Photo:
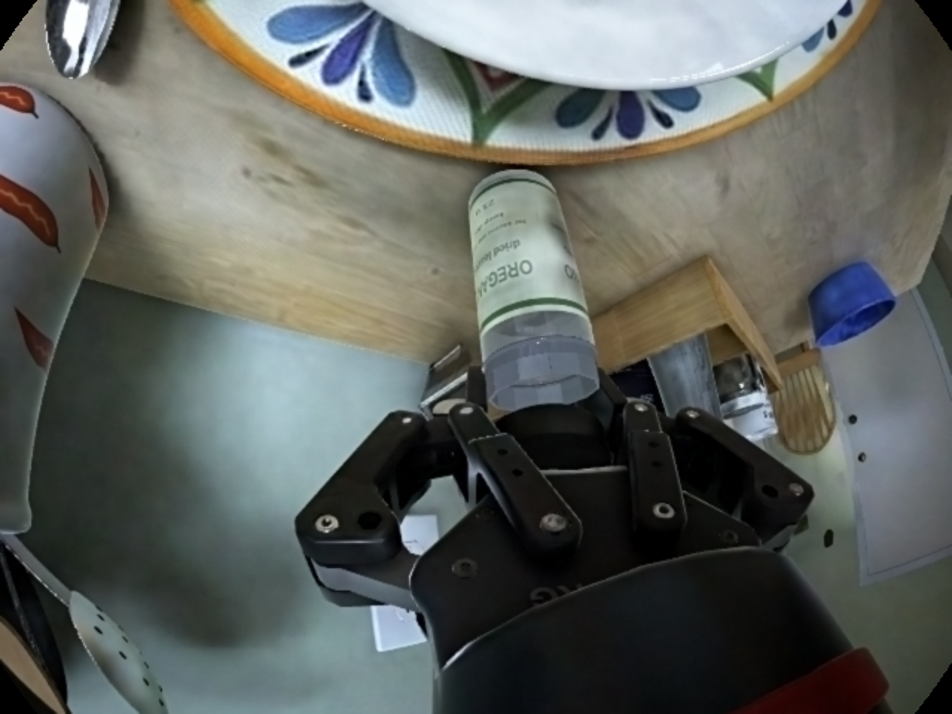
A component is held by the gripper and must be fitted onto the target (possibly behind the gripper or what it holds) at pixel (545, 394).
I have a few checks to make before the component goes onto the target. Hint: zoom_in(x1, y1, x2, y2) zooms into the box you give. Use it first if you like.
zoom_in(430, 330, 680, 580)
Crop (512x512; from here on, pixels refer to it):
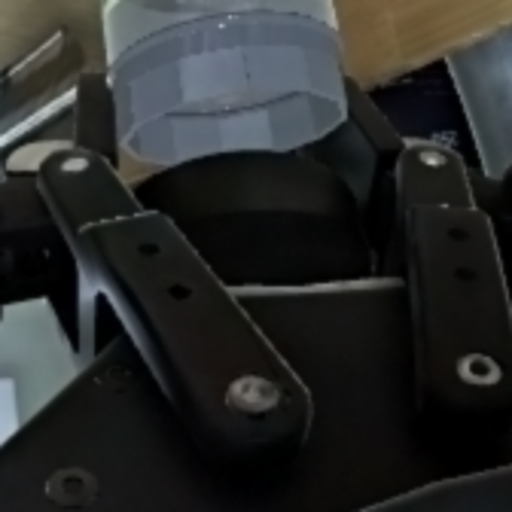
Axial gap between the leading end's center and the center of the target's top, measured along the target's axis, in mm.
18.9 mm
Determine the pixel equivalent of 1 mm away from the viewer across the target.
1.6
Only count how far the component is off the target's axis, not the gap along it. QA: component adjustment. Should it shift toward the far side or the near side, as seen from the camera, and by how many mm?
Near side, 8.7 mm
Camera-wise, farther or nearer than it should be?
Farther
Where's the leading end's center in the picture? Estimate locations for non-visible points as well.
(232, 239)
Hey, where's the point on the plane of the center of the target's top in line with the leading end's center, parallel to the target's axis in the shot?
(219, 147)
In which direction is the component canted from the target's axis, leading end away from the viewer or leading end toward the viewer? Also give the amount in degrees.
away, 28°
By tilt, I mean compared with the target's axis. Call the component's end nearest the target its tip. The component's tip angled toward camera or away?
away
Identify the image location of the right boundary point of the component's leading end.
(359, 215)
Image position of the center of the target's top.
(235, 132)
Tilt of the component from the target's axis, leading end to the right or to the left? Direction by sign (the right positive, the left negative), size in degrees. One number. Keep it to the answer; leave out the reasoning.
-2
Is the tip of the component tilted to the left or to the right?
The tip is tilted to the left.
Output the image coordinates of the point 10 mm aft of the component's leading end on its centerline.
(239, 281)
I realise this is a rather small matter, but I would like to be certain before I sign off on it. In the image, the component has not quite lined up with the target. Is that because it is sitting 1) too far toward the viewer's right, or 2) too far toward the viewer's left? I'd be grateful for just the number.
2
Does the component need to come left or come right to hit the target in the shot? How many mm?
Right, 3.6 mm
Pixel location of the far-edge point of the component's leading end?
(244, 307)
